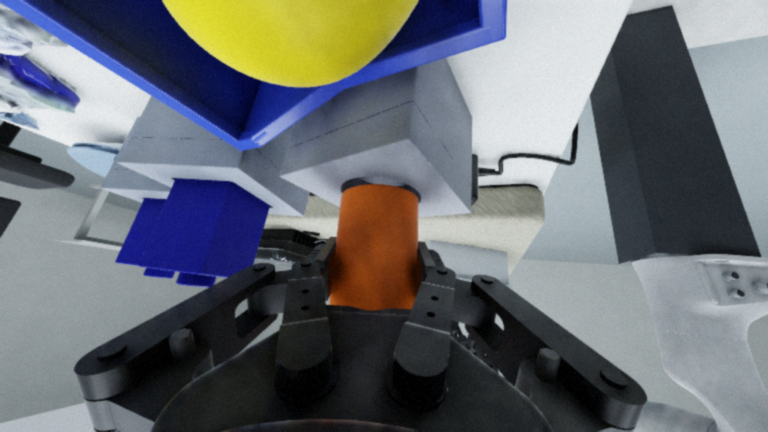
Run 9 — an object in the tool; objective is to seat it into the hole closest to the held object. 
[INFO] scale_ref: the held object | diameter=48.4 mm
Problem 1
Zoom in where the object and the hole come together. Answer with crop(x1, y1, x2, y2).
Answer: crop(250, 140, 490, 380)
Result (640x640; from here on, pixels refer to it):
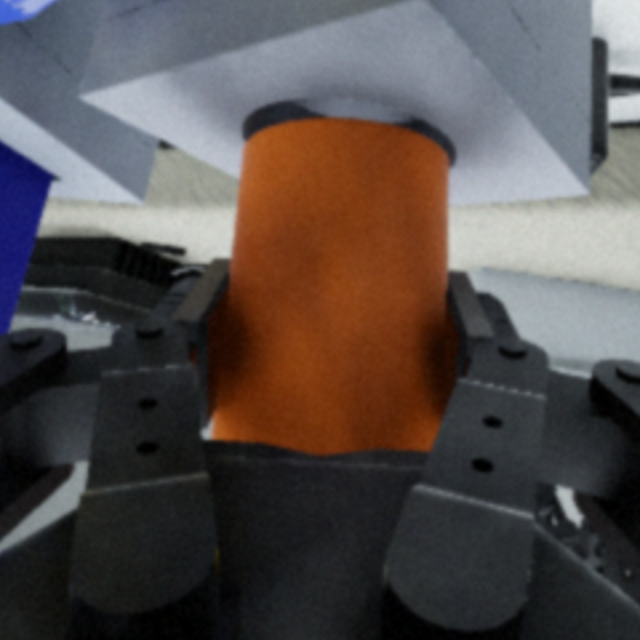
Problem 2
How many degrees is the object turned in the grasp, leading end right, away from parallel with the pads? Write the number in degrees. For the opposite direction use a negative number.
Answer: 0
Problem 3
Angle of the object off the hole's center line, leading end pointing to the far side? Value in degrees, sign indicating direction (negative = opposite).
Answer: -1
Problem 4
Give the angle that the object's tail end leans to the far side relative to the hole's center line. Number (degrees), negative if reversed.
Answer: +1
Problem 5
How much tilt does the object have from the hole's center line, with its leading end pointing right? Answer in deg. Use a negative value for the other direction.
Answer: -4
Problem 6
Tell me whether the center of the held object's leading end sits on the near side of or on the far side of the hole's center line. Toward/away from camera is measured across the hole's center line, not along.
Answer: Near side
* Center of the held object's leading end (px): (346, 159)
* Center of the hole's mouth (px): (348, 149)
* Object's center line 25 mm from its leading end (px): (340, 263)
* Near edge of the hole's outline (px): (355, 101)
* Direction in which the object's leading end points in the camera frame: [0.05, -0.95, 0.30]
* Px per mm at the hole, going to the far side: 1.6
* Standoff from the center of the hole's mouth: 4.7 mm
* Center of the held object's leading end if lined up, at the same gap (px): (346, 167)
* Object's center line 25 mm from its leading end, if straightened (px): (332, 262)
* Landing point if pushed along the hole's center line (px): (348, 141)
